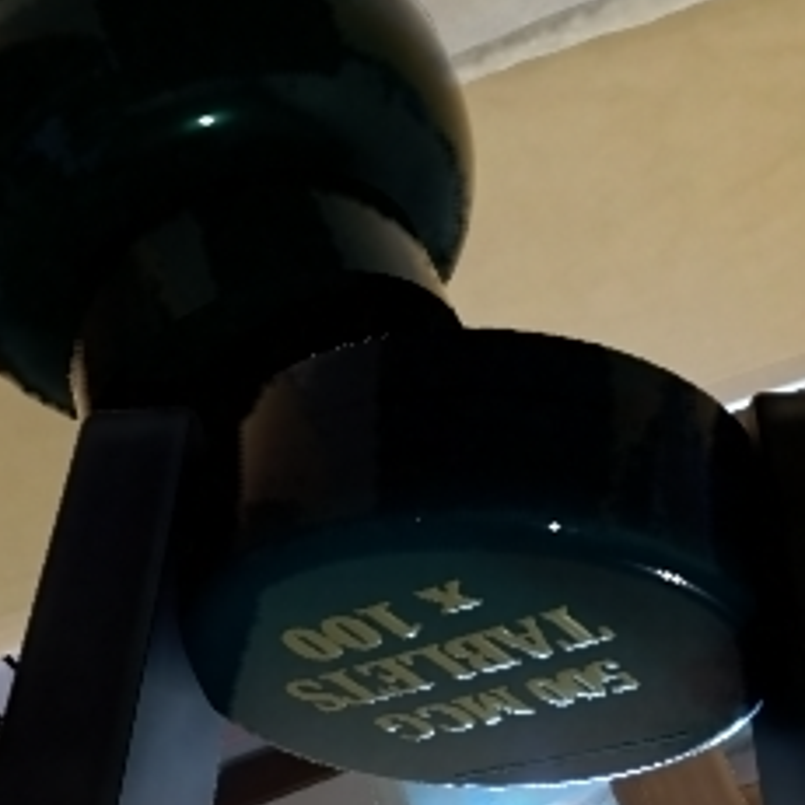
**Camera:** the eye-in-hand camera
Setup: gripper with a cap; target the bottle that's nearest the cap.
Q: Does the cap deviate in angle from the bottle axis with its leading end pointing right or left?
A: right

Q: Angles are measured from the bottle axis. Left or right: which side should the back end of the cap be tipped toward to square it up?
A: Right

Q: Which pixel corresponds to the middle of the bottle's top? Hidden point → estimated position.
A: (287, 409)

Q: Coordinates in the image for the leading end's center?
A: (484, 493)

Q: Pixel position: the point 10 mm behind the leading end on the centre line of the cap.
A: (480, 624)

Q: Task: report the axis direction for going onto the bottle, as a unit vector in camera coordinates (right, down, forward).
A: [-0.37, -0.67, 0.64]

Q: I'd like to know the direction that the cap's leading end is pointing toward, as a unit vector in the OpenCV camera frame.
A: [0.02, -0.72, 0.69]

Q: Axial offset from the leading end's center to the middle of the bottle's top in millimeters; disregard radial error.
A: 14.1 mm

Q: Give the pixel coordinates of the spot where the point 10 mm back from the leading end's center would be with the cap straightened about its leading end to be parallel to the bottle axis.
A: (539, 614)

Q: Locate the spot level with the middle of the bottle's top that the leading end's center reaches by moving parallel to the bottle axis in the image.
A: (419, 349)

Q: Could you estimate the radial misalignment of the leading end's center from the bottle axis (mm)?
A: 11.3
